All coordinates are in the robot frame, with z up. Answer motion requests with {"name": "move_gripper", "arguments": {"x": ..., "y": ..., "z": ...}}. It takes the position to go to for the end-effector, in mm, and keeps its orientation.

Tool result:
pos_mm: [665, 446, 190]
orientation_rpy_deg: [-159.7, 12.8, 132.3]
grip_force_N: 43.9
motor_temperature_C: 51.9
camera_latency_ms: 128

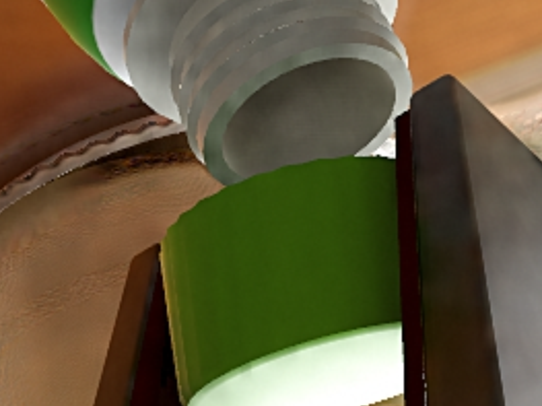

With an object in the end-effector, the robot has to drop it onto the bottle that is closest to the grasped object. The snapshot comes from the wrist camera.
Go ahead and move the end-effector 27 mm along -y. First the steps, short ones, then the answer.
Now at [665, 446, 190]
Move by [0, -27, 0]
x: 665 + 0 = 665
y: 446 - 27 = 419
z: 190 + 0 = 190
Final answer: {"name": "move_gripper", "arguments": {"x": 665, "y": 419, "z": 190}}
